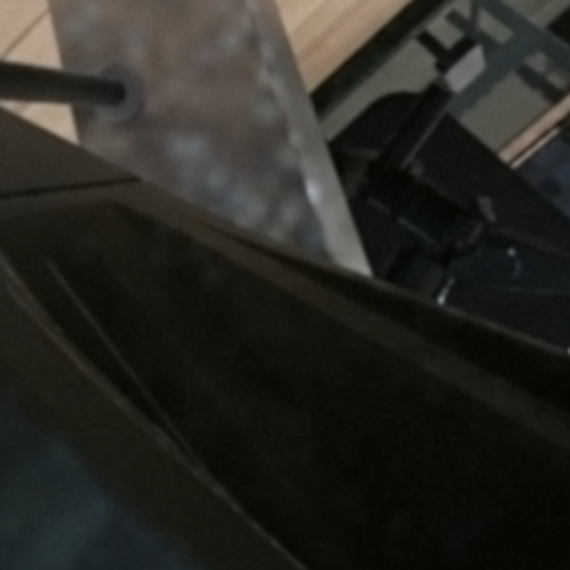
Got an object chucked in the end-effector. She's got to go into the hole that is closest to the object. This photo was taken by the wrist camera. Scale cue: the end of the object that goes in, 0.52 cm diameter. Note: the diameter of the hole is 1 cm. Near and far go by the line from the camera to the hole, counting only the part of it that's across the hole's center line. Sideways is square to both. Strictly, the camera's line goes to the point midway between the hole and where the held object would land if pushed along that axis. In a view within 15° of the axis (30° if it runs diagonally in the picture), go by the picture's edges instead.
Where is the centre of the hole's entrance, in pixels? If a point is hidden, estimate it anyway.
(118, 91)
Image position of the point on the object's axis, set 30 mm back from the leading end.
(12, 82)
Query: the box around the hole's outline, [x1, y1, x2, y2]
[91, 62, 146, 120]
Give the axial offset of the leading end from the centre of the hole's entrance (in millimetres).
0.6 mm
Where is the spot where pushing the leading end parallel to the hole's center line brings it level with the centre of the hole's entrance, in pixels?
(120, 94)
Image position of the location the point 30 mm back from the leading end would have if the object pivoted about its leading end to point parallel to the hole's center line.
(30, 48)
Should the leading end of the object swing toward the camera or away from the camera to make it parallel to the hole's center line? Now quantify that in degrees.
Away, 1°
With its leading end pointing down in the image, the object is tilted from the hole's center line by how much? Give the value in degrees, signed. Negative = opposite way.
-10
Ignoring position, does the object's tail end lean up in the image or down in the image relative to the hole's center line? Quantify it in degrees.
Down, 10°
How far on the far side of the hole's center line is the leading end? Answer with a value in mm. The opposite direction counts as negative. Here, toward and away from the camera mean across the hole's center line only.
-0.6
